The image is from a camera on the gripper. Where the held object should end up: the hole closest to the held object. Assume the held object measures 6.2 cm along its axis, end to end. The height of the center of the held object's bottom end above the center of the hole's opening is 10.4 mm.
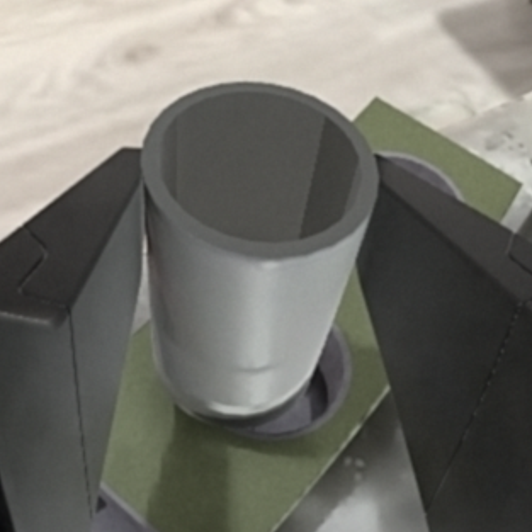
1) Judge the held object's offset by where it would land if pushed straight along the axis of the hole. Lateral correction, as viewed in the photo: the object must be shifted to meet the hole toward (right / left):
Right
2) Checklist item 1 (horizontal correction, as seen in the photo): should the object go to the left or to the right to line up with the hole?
Right
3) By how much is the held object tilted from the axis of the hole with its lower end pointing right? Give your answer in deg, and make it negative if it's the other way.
0.0
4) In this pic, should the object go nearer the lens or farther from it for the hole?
Farther
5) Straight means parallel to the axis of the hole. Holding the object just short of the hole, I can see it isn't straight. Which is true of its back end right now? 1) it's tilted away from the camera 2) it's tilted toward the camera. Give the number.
1
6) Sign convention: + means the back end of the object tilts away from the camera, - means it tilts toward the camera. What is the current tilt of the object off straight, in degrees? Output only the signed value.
+2.4
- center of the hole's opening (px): (267, 360)
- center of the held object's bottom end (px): (232, 356)
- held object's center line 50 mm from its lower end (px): (253, 213)
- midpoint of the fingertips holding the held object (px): (235, 180)
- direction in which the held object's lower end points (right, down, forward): [-0.02, 0.71, 0.70]
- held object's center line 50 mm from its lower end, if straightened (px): (250, 224)
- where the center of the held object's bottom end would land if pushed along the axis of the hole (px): (230, 374)
